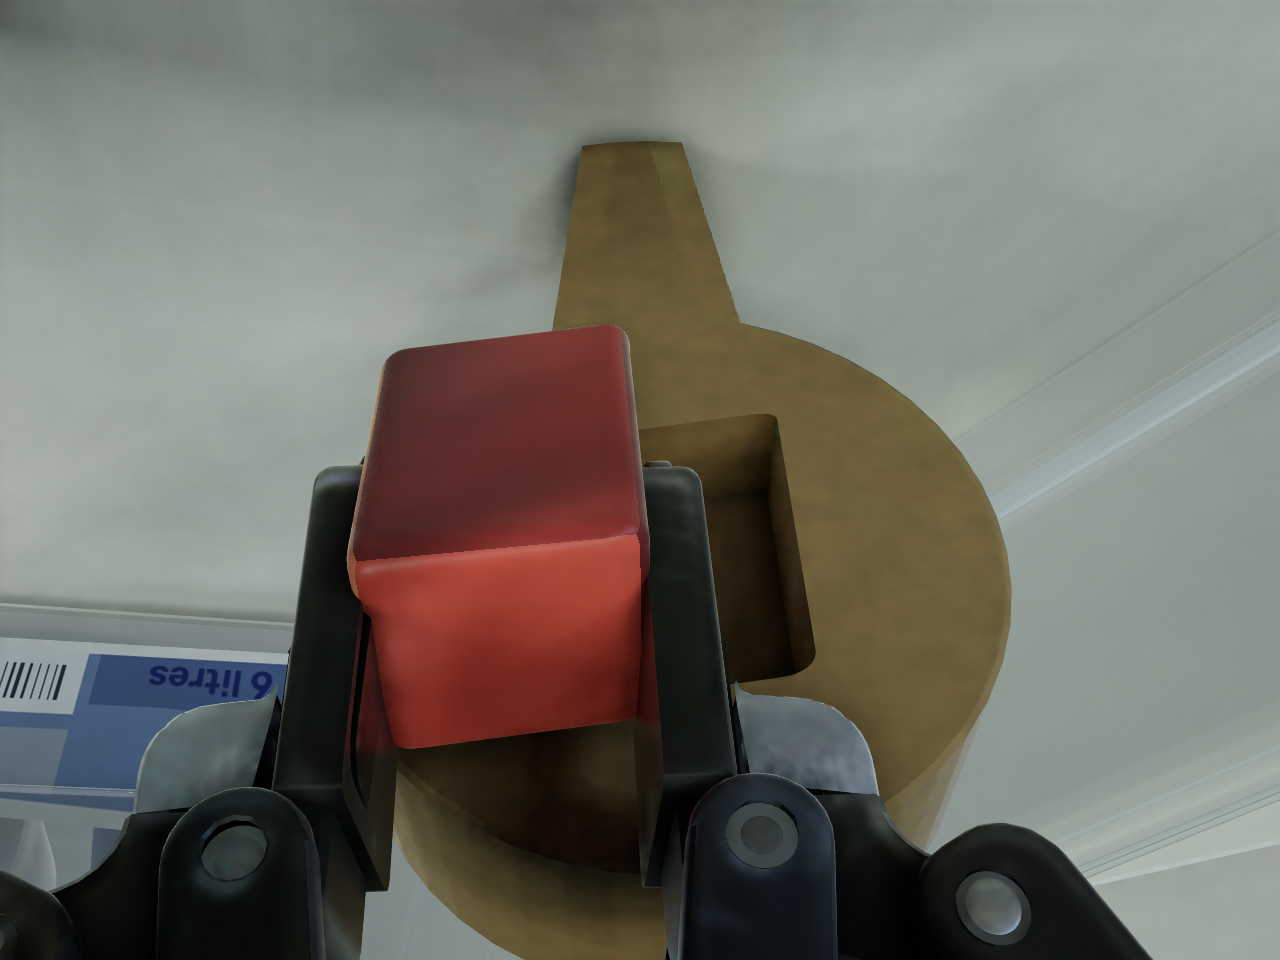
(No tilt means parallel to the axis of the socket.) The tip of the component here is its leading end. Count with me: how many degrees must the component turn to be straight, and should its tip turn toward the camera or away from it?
11 degrees, away from the camera.
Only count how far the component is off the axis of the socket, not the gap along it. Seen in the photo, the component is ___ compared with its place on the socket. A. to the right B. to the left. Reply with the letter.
B
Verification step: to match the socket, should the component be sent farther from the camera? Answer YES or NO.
YES
